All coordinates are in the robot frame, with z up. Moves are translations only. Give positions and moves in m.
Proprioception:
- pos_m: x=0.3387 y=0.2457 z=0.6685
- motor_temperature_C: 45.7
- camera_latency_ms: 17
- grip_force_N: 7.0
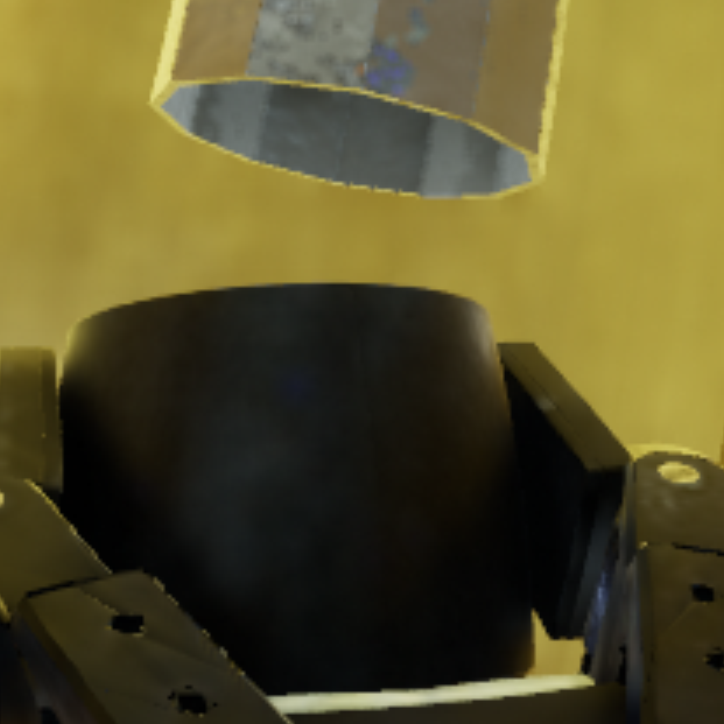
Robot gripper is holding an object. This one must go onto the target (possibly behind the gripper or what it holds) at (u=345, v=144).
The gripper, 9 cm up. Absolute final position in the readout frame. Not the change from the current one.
x=0.3387 y=0.2457 z=0.7585
